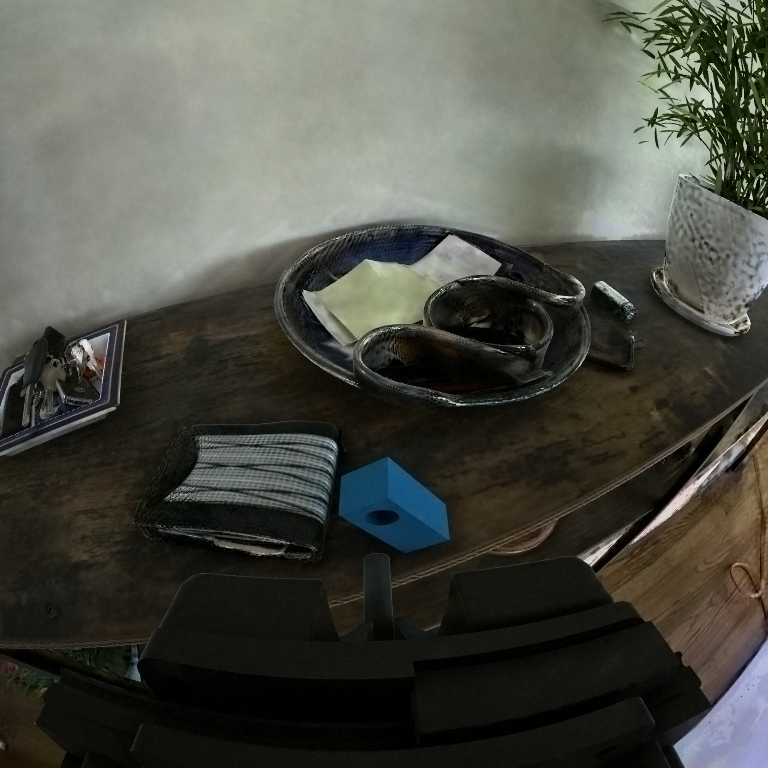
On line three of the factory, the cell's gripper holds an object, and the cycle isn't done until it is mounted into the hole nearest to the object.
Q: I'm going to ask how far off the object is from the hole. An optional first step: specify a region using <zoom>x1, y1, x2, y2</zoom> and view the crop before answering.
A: <zoom>290, 480, 450, 640</zoom>
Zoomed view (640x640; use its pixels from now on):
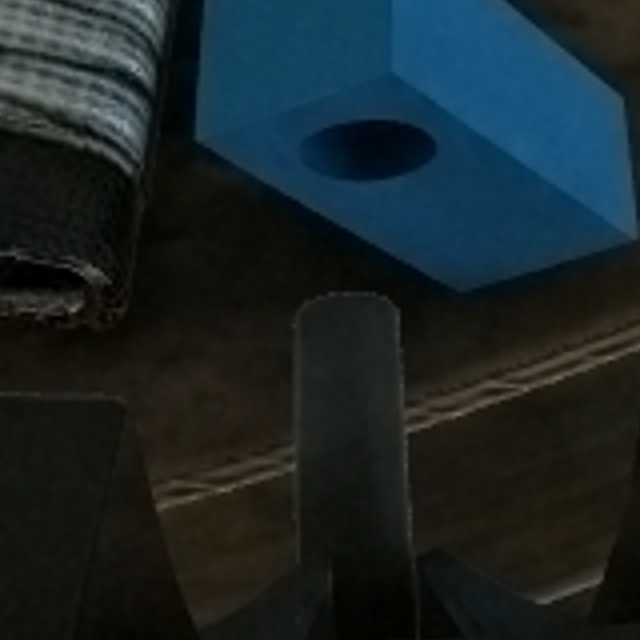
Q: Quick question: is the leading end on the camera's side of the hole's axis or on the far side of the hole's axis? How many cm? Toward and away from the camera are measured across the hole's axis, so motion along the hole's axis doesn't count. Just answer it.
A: 0.06 cm to the far side
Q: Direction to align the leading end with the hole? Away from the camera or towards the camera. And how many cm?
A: 0.06 cm towards
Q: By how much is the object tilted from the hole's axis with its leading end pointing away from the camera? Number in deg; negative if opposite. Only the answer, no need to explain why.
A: -3
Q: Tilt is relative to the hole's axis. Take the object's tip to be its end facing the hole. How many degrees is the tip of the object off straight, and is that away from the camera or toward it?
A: 3°, toward the camera
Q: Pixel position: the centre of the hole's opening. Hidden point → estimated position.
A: x=367, y=151
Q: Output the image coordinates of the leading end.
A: x=346, y=303
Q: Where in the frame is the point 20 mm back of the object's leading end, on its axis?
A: x=351, y=477
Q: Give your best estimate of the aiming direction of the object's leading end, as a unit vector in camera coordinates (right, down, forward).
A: [-0.04, -0.71, 0.70]
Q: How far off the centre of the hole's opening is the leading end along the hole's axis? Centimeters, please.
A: 1.88 cm
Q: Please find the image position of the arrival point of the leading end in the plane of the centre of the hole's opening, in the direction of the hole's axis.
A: x=346, y=154
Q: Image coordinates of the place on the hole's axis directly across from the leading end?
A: x=368, y=301
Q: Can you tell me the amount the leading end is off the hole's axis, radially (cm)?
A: 0.24
